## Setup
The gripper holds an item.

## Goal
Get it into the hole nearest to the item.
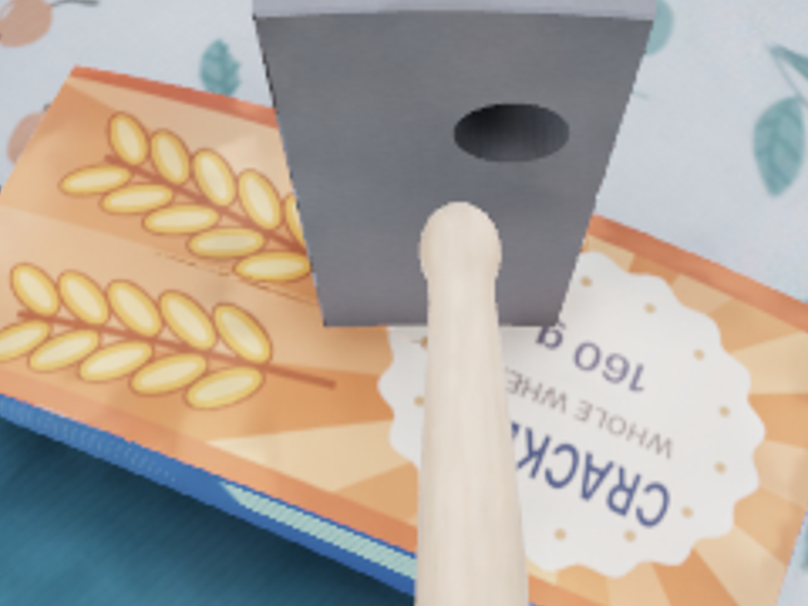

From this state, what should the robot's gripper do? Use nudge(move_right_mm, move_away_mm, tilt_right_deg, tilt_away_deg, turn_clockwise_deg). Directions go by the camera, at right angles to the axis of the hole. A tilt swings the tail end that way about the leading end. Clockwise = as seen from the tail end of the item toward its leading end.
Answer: nudge(7.9, 0.2, -1, -9, 0)
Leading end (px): [458, 204]
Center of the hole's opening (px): [511, 134]
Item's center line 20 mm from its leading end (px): [463, 339]
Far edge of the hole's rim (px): [511, 162]
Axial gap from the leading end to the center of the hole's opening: 12.1 mm
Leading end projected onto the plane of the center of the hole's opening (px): [456, 134]
